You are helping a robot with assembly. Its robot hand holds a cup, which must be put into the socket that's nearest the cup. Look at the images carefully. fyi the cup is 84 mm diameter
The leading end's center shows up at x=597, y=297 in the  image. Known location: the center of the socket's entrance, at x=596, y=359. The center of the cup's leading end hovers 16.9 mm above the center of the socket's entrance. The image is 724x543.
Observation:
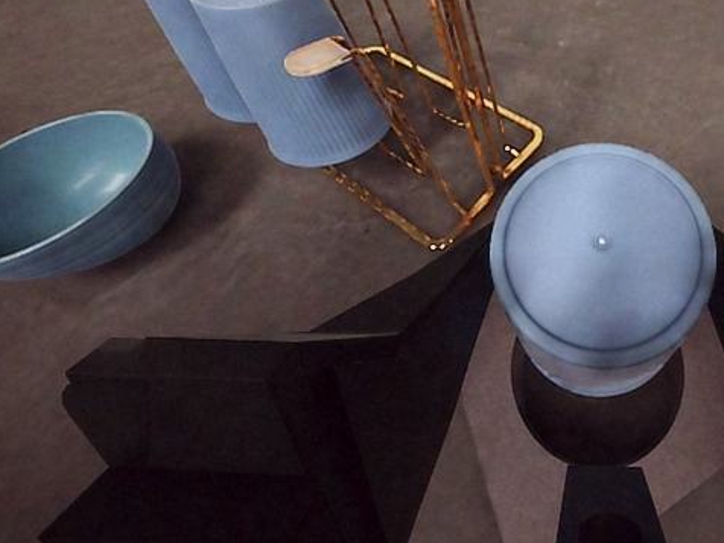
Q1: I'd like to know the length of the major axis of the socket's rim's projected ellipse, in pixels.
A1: 195 px

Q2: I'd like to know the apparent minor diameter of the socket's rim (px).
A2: 172 px

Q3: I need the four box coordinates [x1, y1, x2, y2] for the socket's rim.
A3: [511, 275, 683, 470]

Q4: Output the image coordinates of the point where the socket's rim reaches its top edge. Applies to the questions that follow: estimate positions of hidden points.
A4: x=594, y=275

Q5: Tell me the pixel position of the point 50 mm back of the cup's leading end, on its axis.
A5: x=598, y=280

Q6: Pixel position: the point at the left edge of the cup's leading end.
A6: x=514, y=298

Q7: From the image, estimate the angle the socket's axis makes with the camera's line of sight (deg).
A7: 9.6 degrees

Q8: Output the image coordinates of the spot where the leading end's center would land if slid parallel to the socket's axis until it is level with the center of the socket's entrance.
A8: x=597, y=307

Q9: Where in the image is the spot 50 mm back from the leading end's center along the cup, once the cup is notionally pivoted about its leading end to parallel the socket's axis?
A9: x=600, y=257

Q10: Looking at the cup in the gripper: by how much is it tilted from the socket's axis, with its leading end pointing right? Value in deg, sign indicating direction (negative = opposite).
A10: 1.0

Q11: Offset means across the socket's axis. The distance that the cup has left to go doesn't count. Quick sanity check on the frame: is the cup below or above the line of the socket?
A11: Above

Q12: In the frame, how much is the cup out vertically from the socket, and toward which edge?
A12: 25.2 mm, toward the top edge

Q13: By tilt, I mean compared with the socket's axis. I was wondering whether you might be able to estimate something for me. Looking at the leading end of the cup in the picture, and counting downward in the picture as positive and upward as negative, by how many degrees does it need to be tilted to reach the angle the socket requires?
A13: +10.3°

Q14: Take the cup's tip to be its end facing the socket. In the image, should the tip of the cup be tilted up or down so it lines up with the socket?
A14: down
